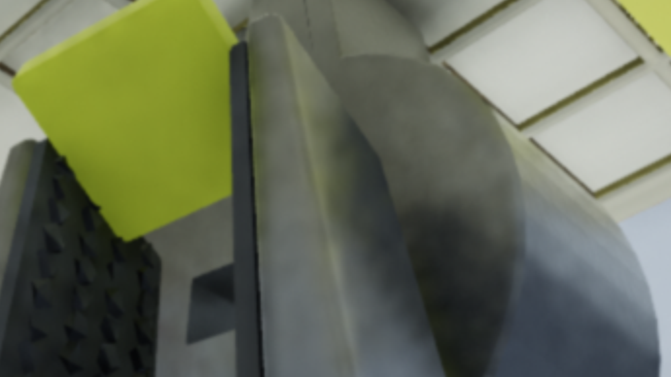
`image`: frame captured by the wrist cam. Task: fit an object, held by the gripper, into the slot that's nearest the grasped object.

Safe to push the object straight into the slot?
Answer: Not yet. Tilt the object's rear end 21 deg toward the bottom of the picture and 10 deg nearer to the camera, pivoting on its leading end. Twist it 14 deg clockwise, as seen from its rear end. Shift the object 4.9 mm toward the bottom of the picture and 2.6 mm further from the camera. Then guide it straight in.
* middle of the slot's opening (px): [271, 281]
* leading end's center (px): [211, 195]
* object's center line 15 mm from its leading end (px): [145, 96]
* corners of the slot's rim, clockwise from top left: [192, 278], [366, 210], [368, 284], [185, 346]
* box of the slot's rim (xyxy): [185, 210, 368, 346]
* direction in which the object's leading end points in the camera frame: [0.53, 0.81, 0.24]
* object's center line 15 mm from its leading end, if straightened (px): [120, 134]
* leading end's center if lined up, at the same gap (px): [179, 222]
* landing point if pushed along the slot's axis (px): [302, 256]
